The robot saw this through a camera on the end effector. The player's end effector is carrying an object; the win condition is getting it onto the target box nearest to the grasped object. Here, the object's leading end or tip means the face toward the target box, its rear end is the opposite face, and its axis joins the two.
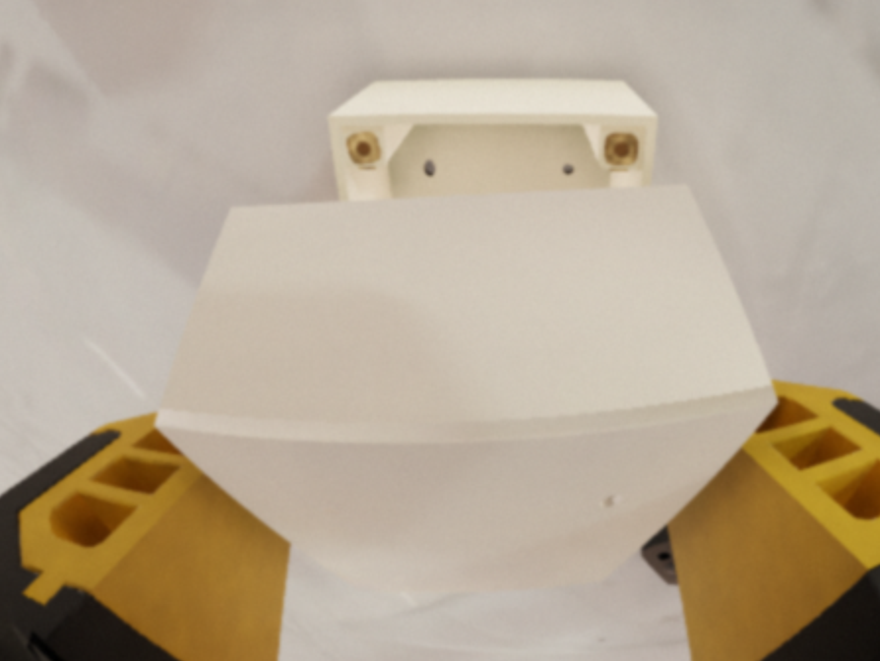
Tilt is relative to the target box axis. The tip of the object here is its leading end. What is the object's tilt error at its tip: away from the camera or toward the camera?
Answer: The tip is off by 13° toward the camera.

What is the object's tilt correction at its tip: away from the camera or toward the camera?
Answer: The tip needs 13° away from the camera.
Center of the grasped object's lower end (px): (470, 394)
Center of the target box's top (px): (492, 330)
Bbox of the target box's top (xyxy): [326, 115, 659, 461]
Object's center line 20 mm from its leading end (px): (473, 480)
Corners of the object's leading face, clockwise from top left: (231, 207), (687, 184), (587, 471), (366, 480)
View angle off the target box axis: 41 degrees
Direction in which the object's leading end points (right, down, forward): [-0.01, -0.64, 0.77]
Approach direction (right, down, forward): [0.12, -0.44, 0.89]
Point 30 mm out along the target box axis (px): (483, 423)
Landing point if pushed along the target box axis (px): (479, 330)
